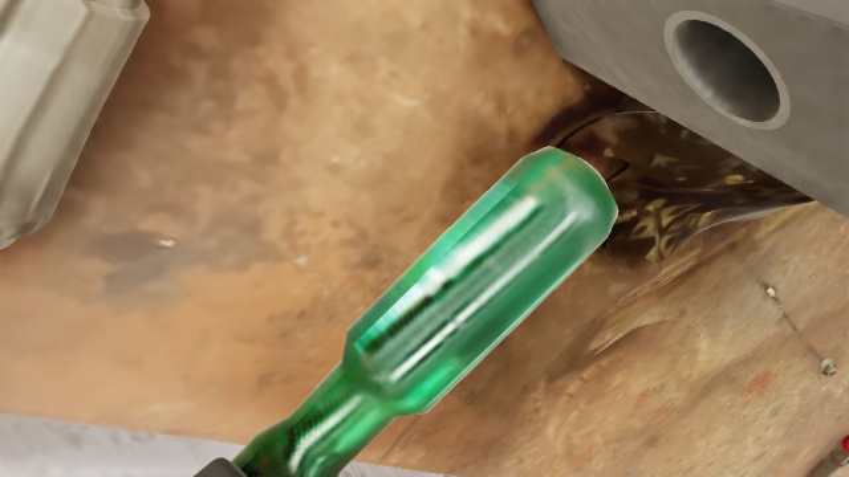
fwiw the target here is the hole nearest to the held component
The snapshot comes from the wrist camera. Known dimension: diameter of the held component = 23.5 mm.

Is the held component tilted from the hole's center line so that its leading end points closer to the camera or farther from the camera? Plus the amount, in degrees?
farther, 5°
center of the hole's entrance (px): [722, 72]
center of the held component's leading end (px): [590, 172]
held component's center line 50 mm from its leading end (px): [414, 345]
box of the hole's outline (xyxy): [672, 19, 780, 121]
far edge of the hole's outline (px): [700, 91]
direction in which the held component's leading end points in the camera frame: [0.72, -0.70, 0.03]
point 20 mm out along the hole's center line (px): [646, 141]
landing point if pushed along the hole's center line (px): [712, 62]
